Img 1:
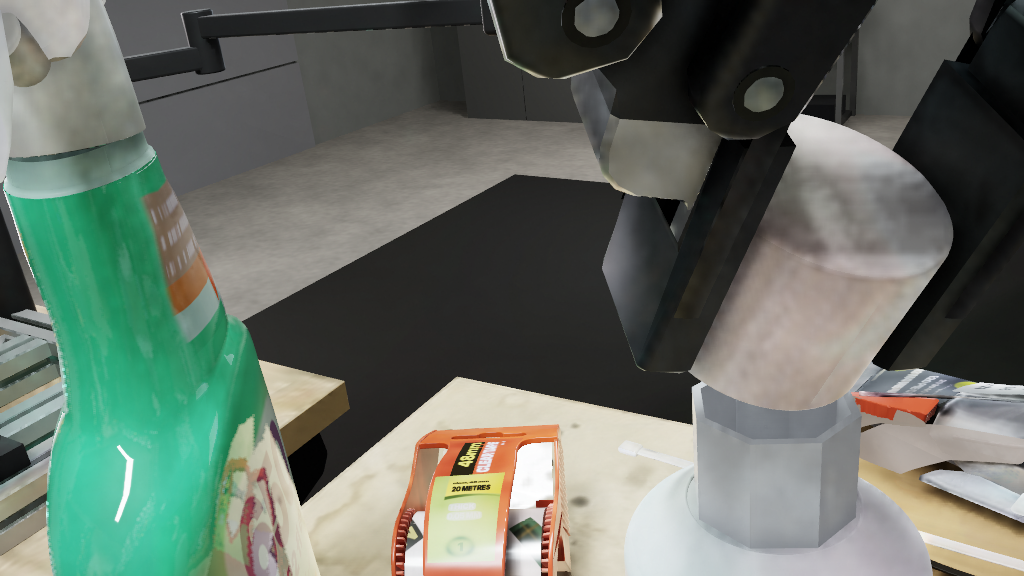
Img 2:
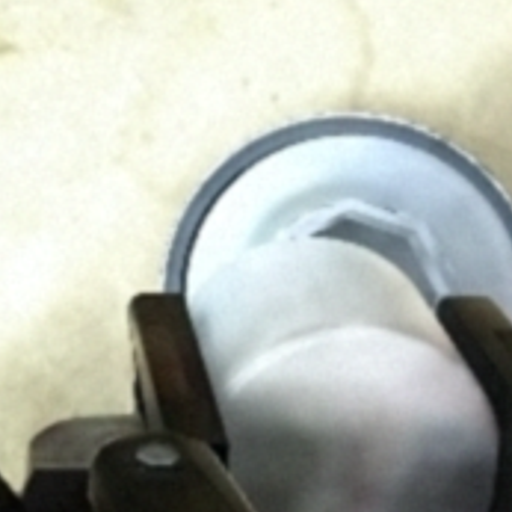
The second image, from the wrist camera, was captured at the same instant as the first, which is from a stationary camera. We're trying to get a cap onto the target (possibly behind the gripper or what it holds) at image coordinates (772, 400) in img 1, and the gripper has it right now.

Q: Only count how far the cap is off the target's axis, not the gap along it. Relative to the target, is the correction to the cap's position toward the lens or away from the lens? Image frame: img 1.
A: Away from the lens
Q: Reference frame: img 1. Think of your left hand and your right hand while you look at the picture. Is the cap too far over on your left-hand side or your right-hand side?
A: It's too far over on the left-hand side.
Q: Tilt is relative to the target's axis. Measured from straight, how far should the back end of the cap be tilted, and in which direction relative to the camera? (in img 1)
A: 18°, away from the camera
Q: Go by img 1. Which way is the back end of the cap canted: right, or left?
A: It's canted right.
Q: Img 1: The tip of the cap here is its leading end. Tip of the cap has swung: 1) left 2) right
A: 1
